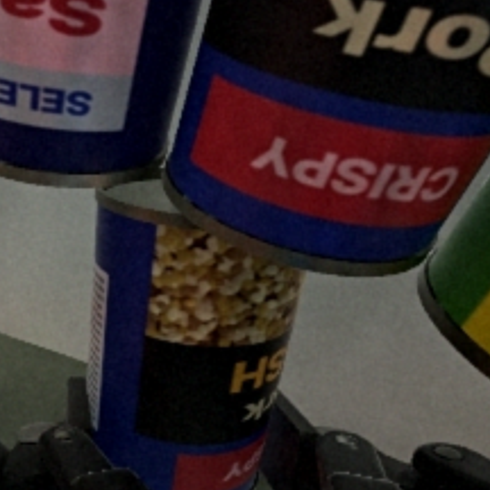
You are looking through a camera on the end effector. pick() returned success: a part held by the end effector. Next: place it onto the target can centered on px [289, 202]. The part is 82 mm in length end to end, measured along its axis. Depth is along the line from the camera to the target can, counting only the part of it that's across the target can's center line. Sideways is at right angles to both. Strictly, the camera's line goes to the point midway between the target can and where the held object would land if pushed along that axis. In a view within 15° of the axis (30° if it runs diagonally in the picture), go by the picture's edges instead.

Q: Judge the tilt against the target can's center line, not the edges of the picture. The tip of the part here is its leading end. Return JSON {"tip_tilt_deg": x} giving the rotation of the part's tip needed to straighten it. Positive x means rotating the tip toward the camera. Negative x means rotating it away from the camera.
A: {"tip_tilt_deg": 11}

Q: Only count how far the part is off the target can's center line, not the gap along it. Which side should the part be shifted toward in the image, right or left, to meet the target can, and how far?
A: Right, 18 mm

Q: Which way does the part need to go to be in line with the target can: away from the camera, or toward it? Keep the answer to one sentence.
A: It needs to go toward the camera.

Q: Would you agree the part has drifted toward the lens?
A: No

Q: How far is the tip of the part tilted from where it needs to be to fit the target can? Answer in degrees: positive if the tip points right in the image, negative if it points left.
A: -9°

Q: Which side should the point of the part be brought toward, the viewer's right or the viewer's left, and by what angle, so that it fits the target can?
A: The viewer's right, 9°

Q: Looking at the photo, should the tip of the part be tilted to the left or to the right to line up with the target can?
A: To the right.
